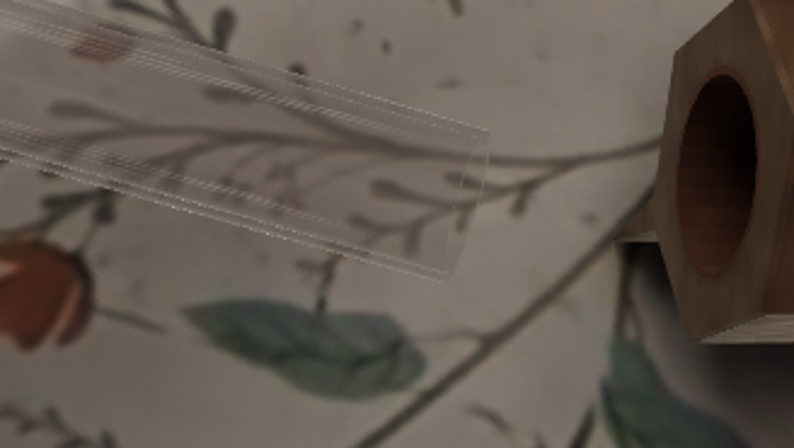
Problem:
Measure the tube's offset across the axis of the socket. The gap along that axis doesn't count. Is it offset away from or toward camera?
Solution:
Away

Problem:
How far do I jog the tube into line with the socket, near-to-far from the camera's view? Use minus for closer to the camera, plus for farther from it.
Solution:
-1.6 mm

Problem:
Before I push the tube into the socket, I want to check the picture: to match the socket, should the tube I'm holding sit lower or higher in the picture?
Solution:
higher

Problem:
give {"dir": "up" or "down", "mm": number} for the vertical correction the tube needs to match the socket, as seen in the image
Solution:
{"dir": "up", "mm": 3.1}

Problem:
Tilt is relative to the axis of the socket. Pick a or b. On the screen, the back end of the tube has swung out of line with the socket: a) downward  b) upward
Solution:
b

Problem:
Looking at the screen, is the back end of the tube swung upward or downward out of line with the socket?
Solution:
upward

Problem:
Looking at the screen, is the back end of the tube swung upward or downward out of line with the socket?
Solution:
upward

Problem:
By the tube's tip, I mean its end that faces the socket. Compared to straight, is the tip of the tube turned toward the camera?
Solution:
Yes
